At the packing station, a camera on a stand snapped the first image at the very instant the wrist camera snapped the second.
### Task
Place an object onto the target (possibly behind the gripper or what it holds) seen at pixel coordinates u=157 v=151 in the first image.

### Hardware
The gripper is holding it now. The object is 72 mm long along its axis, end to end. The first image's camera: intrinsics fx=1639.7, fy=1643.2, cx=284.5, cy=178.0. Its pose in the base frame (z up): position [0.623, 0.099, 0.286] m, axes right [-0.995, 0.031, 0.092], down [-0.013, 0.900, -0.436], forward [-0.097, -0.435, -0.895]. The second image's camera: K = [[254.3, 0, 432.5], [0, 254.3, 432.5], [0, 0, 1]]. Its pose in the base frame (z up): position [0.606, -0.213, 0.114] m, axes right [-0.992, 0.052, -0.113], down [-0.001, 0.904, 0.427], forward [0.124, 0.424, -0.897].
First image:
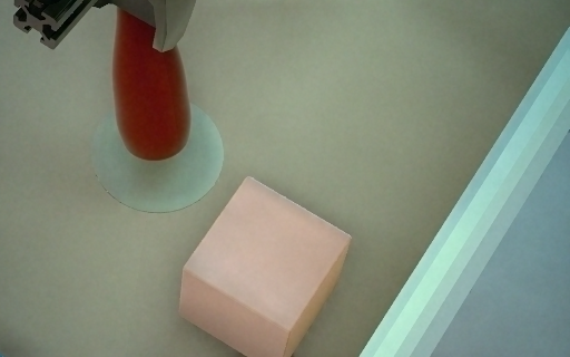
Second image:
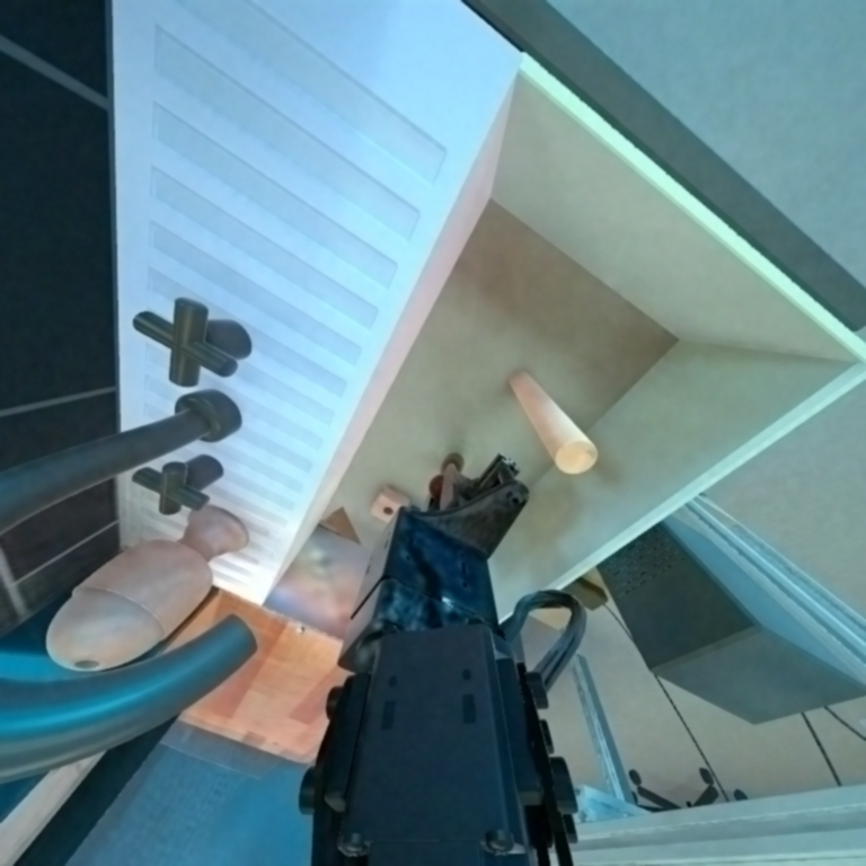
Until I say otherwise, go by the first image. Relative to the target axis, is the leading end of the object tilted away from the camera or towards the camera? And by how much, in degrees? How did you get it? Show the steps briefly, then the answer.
Leading end at [156, 137]
30 mm back along its center line: [145, 52]
If it were straight, that would be at [159, 79]
The difference has a component of 27.8 px away from the camera
At about 3.67 px/mm, that's 27.8 / 3.67 = 7.6 mm
Its rear end leans asin(7.6 / 30) = 15° that way, so its leading end points towards the camera
Answer: towards, 15°

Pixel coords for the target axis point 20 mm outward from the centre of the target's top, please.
[159, 115]

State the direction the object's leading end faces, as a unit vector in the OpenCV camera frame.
[0.02, 0.65, 0.76]

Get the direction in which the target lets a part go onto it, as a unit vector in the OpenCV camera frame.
[-0.09, 0.44, 0.90]

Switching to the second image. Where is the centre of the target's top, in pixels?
[455, 456]

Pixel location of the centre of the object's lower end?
[454, 460]

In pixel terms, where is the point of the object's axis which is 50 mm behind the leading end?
[444, 480]

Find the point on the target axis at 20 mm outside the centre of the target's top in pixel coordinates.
[455, 468]

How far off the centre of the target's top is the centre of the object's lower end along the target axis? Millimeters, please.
8.0 mm

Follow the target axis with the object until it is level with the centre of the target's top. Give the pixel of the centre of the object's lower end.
[455, 456]

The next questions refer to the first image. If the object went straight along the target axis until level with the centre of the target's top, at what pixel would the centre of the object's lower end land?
[155, 151]
